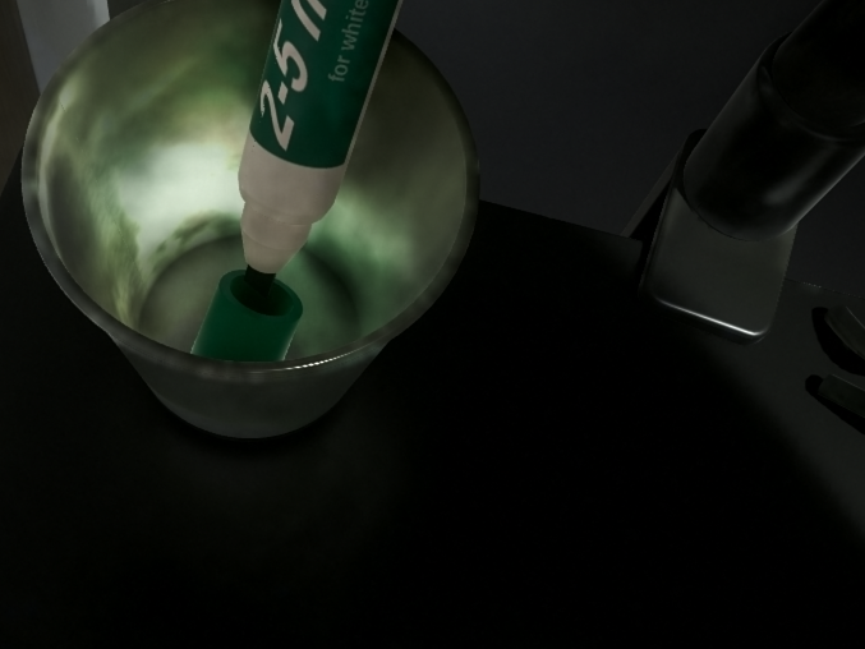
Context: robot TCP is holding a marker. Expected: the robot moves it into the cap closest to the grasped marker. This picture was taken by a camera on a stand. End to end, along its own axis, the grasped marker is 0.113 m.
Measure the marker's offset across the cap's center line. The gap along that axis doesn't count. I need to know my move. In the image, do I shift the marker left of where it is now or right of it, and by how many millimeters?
Right of it, 0.7 mm
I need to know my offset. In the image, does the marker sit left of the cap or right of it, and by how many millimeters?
Left of it, 0.7 mm
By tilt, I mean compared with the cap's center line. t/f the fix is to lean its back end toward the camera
false
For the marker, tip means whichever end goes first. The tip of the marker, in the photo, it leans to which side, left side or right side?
right
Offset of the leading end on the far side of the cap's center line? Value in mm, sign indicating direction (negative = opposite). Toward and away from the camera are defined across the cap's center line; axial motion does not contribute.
-1.8
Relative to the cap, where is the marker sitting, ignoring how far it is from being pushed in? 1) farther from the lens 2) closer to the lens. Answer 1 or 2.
2
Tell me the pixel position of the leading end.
(259, 291)
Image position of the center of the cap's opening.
(261, 295)
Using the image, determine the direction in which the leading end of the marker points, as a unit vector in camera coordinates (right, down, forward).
[-0.26, 0.68, 0.68]
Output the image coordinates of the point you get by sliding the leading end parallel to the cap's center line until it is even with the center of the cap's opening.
(256, 298)
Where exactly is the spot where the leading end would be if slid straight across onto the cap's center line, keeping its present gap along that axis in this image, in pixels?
(264, 288)
